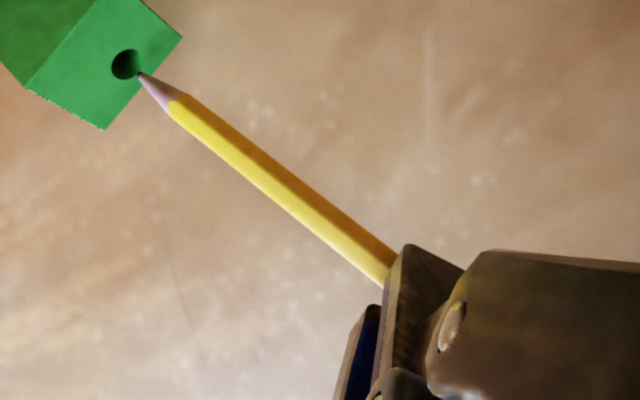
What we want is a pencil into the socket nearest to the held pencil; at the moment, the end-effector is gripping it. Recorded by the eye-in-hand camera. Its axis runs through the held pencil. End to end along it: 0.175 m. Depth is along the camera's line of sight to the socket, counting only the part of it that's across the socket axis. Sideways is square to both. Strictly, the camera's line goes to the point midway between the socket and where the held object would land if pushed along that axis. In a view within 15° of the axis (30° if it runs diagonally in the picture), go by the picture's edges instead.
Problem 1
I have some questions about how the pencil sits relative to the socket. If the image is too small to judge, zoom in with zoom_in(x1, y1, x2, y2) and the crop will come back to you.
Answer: zoom_in(90, 0, 240, 150)
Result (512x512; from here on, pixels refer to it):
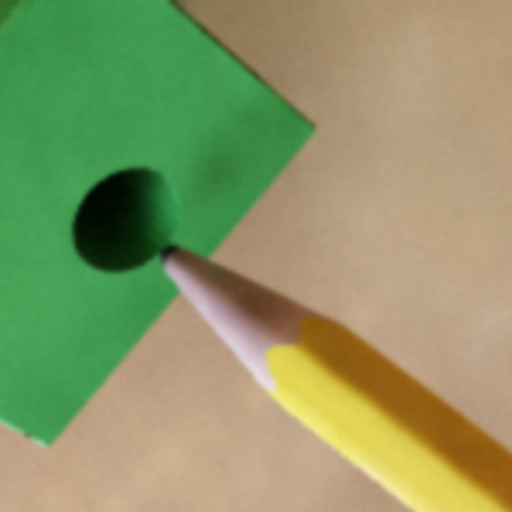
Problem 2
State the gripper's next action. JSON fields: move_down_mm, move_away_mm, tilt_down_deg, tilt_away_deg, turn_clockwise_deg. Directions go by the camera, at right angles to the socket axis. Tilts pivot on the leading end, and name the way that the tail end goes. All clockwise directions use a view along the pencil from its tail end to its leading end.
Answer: {"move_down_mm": 0.3, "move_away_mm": -2.0, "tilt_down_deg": 4, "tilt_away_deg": 0, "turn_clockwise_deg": 0}
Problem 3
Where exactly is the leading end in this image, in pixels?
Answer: (166, 252)
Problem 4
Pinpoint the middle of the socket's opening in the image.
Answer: (127, 220)
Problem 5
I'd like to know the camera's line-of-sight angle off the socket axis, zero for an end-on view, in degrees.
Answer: 44°
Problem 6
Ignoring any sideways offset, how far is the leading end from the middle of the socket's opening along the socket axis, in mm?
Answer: 2.7 mm
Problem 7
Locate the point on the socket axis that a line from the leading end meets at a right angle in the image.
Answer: (147, 240)
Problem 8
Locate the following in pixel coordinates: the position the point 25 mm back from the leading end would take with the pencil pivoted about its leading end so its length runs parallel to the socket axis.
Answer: (373, 448)
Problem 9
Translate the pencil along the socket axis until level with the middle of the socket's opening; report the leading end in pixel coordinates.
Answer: (146, 232)
